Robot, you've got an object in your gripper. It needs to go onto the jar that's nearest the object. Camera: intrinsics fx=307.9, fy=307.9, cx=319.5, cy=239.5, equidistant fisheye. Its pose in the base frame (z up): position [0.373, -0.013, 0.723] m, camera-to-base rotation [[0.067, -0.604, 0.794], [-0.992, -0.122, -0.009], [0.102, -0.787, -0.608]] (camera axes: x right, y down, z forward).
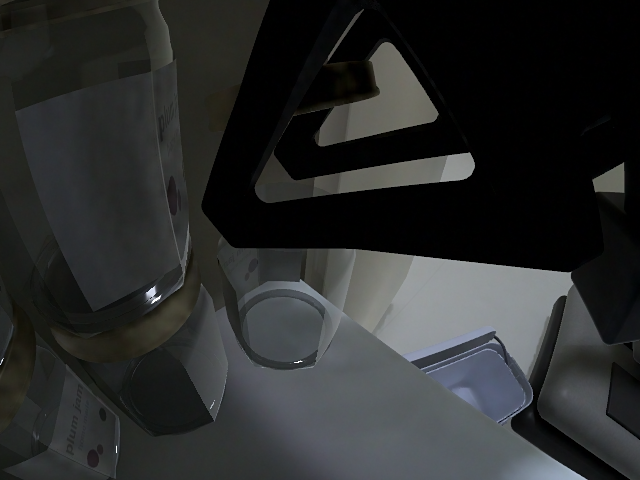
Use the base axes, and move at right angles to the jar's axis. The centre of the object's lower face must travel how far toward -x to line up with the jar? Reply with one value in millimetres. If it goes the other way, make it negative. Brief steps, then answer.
Move to the right ≈ 0.4 mm, along [0.13, -0.99, 0.00]
Move away from the viewer ≈ -0.3 mm, along [0.99, 0.13, 0.00]
x: 0.4 × 0.13 + -0.3 × 0.99 = -0.2 mm
So: 0.2
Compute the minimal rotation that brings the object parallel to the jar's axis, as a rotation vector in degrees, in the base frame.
[18, -7, 0]
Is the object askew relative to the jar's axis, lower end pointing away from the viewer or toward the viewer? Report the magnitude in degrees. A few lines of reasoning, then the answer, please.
If it were straight, the object would be seen about 76° from end-on
It's seen about 86° from end-on
Its rear end leans 86 - 76 = 10° away from the viewer, so its lower end points toward the viewer
So: Toward, 10 deg
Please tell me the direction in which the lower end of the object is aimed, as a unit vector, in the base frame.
[-0.12, -0.30, -0.95]
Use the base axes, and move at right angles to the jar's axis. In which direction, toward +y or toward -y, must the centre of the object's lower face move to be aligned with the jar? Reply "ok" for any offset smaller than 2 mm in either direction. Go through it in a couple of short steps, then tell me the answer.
Move to the right ≈ 0.4 mm, along [0.13, -0.99, 0.00]
Move away from the viewer ≈ -0.3 mm, along [0.99, 0.13, 0.00]
y: 0.4 × -0.99 + -0.3 × 0.13 = -0.4 mm
So: ok
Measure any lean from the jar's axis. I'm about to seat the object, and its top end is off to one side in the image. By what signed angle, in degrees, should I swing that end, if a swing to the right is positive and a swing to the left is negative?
16°
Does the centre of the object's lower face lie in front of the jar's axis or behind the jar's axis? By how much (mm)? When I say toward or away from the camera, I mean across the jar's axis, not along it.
Behind, 0.3 mm
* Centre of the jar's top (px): [288, 211]
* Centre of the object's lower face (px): [293, 108]
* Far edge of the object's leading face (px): [297, 103]
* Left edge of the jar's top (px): [226, 208]
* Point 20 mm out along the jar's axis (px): [292, 154]
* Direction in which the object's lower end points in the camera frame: [0.19, 0.86, 0.48]
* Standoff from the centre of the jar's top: 34.0 mm
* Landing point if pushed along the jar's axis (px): [287, 210]
